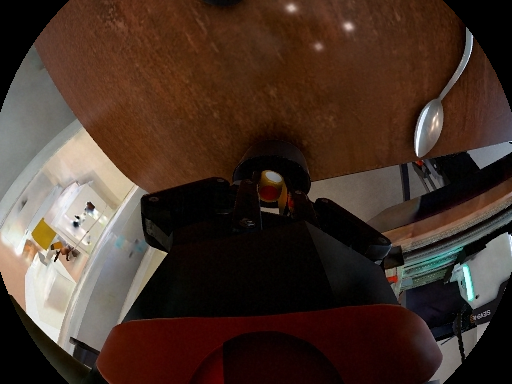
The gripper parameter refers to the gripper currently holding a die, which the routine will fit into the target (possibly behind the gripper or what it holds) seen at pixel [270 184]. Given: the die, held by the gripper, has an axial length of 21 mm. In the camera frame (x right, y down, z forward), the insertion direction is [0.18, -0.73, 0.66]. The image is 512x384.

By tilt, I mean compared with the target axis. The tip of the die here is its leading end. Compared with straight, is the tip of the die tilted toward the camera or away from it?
The tip is tilted 13.5° away from the camera.
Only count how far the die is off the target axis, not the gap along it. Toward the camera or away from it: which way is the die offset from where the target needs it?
Toward
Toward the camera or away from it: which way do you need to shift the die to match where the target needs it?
Away
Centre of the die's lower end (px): (270, 179)
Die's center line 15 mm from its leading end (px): (269, 188)
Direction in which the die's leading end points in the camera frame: [0.10, -0.56, 0.82]
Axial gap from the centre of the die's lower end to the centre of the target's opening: 14.2 mm
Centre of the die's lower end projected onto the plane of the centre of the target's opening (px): (271, 170)
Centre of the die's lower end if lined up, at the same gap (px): (269, 194)
